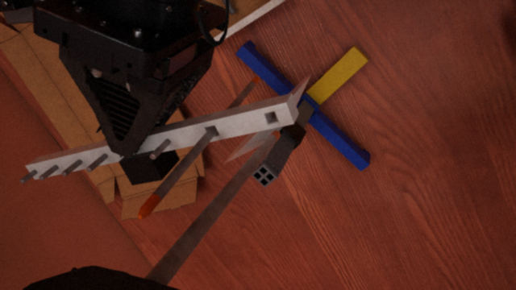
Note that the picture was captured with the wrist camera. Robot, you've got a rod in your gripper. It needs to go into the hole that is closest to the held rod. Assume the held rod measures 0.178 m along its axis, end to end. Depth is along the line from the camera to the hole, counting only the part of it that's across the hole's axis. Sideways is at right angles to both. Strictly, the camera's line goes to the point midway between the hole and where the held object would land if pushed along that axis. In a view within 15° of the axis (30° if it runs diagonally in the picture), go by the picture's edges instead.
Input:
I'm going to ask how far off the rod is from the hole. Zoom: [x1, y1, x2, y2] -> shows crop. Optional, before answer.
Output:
[220, 80, 320, 180]
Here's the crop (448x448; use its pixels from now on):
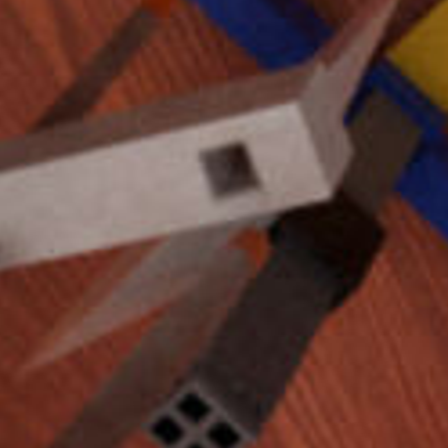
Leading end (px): [256, 238]
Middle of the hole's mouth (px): [227, 171]
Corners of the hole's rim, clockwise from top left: [197, 154], [242, 143], [258, 187], [213, 198]
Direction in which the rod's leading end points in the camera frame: [0.25, -0.28, 0.93]
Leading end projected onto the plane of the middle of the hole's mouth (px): [261, 230]
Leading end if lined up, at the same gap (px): [222, 179]
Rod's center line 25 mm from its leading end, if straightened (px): [203, 332]
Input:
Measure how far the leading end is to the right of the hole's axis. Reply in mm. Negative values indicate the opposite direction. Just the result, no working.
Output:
7.6
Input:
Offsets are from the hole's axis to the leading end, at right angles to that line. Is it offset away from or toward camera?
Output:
Away
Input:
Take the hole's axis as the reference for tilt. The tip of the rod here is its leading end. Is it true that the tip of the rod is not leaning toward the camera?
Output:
Yes
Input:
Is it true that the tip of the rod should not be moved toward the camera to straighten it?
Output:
No
